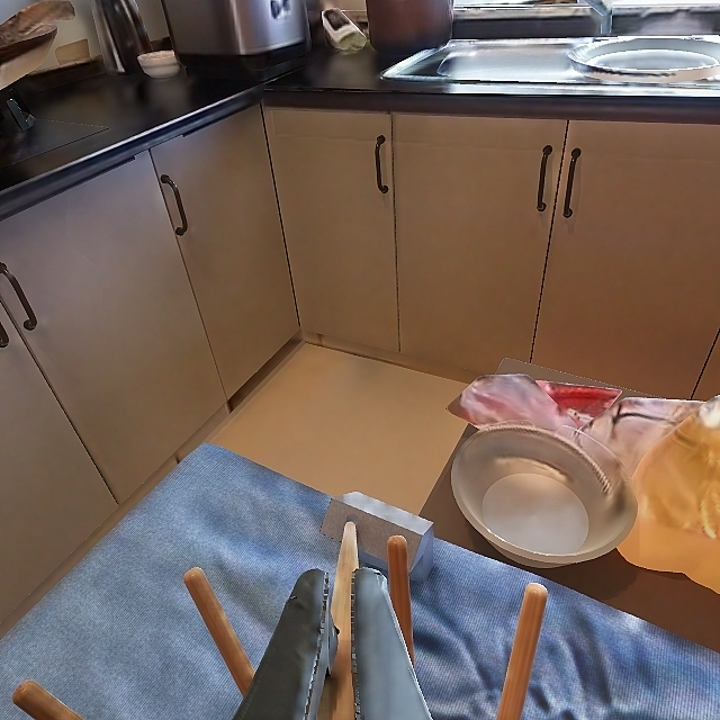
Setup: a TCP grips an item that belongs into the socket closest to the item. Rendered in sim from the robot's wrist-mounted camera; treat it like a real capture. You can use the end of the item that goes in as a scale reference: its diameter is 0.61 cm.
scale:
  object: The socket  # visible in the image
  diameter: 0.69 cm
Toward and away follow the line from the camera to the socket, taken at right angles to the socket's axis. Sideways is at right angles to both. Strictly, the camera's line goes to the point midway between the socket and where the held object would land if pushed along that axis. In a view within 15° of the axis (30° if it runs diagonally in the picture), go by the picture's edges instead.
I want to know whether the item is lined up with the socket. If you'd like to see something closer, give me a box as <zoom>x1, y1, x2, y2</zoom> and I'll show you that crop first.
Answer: <zoom>270, 460, 390, 580</zoom>
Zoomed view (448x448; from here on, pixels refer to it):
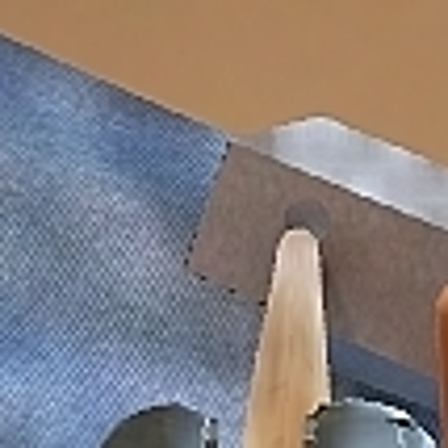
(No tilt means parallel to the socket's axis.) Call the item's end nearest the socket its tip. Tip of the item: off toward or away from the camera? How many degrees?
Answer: Away, 12°
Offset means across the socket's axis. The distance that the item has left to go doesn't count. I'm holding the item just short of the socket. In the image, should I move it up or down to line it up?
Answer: up
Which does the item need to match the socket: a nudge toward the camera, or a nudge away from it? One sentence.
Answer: It needs a nudge toward the camera.
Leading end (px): [298, 248]
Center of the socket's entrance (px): [306, 220]
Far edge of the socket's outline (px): [286, 230]
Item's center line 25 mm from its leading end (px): [297, 271]
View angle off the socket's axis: 15°
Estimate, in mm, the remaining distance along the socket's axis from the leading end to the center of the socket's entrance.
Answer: Unclear when looking along the axis: roughly 0 to 19 mm. A look from the side would settle it.
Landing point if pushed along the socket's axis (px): [303, 245]
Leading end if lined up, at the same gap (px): [301, 222]
